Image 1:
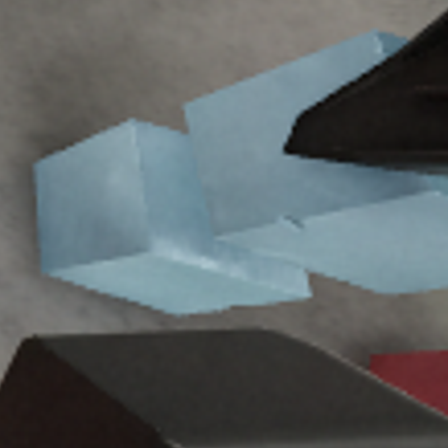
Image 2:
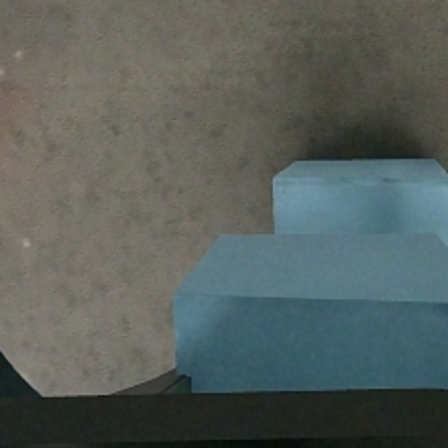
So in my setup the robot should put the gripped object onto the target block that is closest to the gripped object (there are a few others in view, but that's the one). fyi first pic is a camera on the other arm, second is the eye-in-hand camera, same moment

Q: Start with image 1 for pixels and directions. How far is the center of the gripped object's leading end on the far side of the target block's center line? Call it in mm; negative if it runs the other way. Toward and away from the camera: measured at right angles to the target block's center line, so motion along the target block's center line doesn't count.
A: -12.2

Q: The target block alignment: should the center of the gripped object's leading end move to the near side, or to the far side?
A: Far side

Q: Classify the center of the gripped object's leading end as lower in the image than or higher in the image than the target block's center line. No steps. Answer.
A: Lower

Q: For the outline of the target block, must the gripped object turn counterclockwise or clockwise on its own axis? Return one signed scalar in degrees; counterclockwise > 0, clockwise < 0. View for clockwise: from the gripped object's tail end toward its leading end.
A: 0

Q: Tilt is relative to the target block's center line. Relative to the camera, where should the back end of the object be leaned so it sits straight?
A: Toward the camera

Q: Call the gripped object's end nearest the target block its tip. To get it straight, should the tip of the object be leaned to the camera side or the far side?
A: Lean it 5° to the far side.
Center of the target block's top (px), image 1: (217, 202)
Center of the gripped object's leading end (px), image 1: (277, 194)
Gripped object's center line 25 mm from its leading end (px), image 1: (358, 173)
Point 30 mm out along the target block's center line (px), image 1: (291, 181)
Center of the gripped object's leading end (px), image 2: (330, 341)
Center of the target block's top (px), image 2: (364, 275)
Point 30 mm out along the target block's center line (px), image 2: (361, 305)
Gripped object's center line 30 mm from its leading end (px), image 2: (331, 387)
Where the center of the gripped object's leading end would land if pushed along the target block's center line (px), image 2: (338, 303)
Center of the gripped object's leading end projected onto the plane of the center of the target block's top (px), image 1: (197, 216)

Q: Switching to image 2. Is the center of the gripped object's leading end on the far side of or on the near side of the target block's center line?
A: Far side

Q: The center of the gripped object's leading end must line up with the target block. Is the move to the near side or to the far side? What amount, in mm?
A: Near side, 10.4 mm
